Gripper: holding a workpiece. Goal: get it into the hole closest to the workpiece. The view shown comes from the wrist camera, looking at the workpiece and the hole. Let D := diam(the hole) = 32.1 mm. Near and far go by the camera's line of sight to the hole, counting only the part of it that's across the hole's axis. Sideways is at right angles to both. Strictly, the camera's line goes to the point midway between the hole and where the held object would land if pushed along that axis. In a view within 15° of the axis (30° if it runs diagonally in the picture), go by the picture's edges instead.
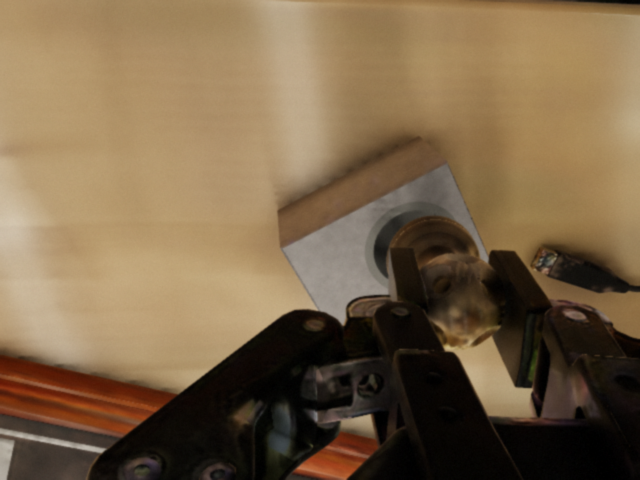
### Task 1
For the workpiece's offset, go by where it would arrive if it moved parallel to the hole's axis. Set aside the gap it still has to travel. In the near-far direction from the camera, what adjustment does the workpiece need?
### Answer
Move it farther from the camera.
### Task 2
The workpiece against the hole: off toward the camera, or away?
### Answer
toward the camera
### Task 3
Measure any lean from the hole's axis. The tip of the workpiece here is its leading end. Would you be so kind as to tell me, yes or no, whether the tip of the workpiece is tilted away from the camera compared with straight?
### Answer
Yes
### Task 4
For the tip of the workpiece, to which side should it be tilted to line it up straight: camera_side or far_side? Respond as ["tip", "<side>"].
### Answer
["tip", "camera_side"]
